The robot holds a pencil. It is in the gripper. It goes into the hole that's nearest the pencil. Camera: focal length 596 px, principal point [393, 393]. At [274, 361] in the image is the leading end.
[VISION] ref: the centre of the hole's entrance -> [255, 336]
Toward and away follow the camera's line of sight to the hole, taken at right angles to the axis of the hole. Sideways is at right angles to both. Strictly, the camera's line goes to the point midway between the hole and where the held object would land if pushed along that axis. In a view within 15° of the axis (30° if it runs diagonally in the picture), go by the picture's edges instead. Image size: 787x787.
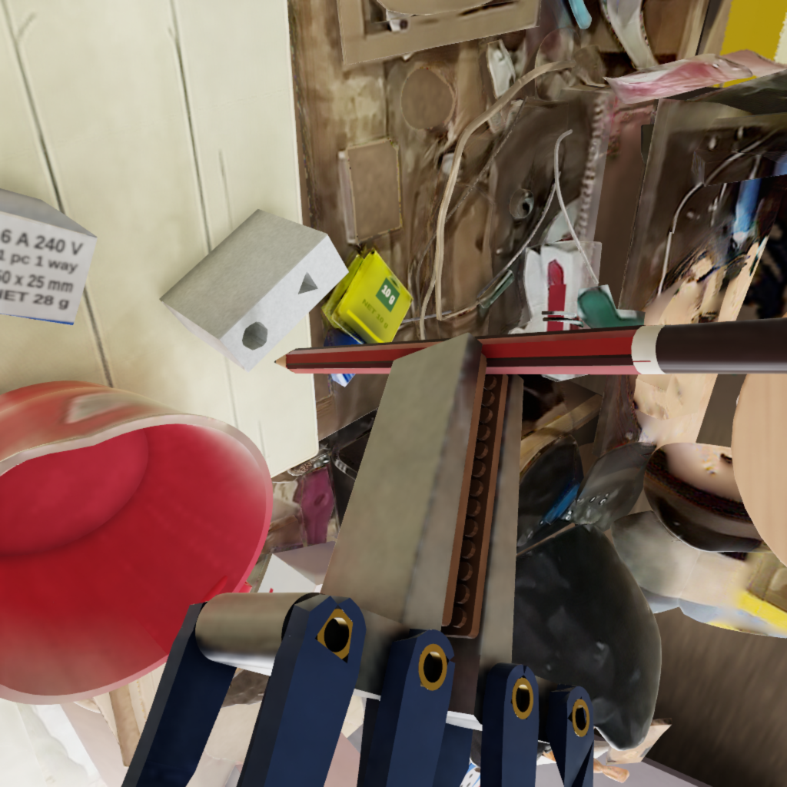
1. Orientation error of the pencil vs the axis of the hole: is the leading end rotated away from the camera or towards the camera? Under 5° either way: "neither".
Away
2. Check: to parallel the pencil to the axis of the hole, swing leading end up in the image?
Yes
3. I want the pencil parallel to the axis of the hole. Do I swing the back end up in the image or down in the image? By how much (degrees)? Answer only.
Down, 15°
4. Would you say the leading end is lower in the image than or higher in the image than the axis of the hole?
Lower
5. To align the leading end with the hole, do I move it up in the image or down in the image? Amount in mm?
Up, 4.0 mm
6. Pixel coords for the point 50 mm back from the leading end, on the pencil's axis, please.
[354, 359]
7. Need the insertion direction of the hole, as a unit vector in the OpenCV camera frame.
[-0.67, -0.39, 0.63]
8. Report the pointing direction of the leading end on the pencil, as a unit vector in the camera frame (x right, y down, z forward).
[-0.61, -0.03, 0.80]
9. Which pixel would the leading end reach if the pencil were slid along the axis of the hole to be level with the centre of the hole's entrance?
[248, 345]
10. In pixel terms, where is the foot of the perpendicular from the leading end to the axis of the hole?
[281, 352]
